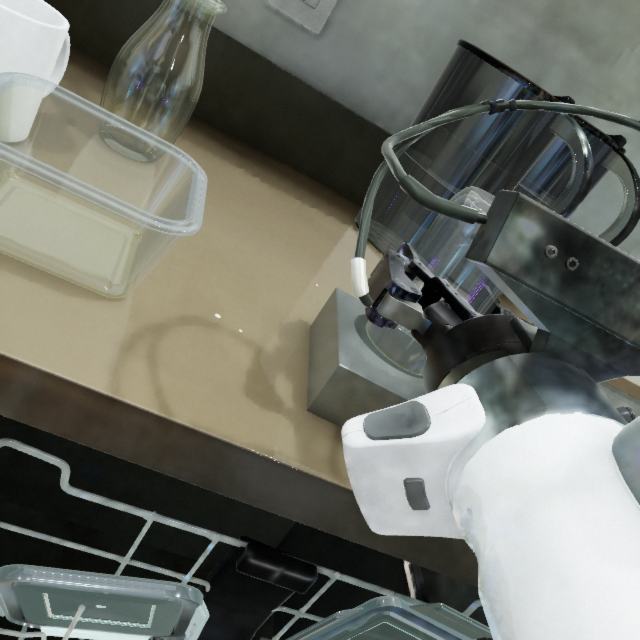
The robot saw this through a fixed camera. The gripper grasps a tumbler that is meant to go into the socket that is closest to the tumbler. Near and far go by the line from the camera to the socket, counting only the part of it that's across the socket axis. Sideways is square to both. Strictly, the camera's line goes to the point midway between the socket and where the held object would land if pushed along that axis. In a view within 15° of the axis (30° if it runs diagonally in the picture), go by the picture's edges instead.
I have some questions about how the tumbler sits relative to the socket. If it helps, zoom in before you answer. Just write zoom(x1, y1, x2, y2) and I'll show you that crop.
zoom(320, 240, 500, 420)
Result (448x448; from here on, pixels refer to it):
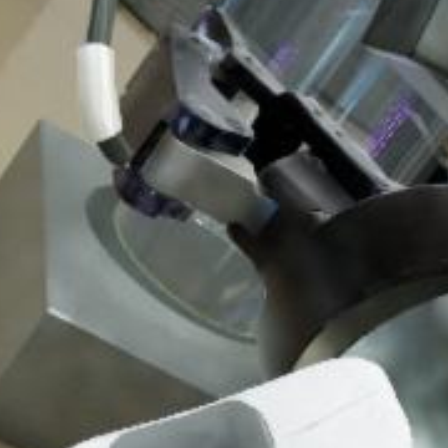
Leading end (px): (201, 268)
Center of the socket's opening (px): (186, 262)
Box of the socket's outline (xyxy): [84, 185, 285, 344]
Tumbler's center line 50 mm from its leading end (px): (296, 139)
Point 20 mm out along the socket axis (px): (223, 212)
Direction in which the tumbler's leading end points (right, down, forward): [-0.50, 0.76, 0.41]
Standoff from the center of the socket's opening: 2.3 mm
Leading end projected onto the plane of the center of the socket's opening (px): (197, 274)
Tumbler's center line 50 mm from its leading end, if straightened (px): (298, 140)
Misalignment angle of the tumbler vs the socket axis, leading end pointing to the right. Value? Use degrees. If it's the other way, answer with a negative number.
0
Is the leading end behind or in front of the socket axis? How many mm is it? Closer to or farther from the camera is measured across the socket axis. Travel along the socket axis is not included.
In front, 2.6 mm
